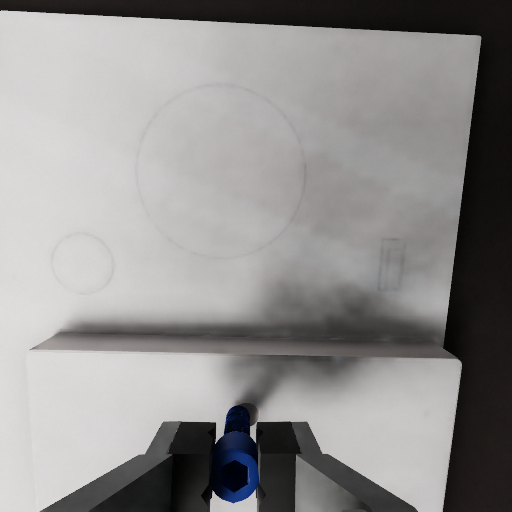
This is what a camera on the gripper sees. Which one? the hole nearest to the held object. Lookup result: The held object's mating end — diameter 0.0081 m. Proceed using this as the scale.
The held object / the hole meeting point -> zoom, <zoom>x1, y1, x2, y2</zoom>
<zoom>150, 370, 290, 510</zoom>
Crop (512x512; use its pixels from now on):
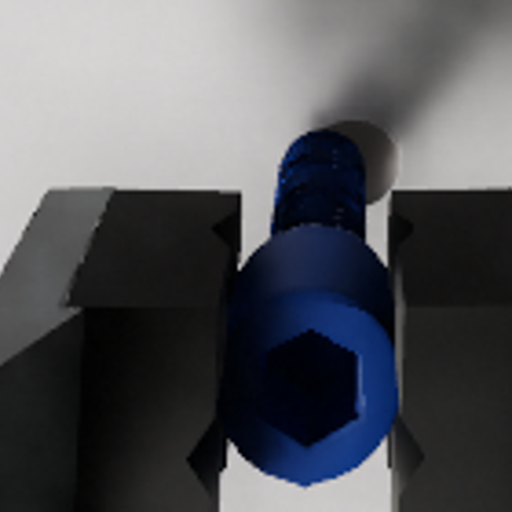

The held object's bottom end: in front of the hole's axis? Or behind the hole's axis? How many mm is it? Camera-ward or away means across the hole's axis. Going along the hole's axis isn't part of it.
0 mm
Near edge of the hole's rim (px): (354, 121)
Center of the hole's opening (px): (352, 165)
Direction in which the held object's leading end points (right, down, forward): [-0.03, 0.07, 1.00]
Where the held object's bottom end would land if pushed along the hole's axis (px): (322, 163)
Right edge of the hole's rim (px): (399, 166)
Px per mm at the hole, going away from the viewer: 9.6
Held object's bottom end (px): (322, 170)
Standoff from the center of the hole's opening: 1 mm

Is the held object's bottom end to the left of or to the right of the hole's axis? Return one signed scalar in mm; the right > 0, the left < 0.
-3

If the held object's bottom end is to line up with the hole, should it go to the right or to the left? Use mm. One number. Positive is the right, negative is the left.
3

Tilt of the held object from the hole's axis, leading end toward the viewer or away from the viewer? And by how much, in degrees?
Away, 11 degrees
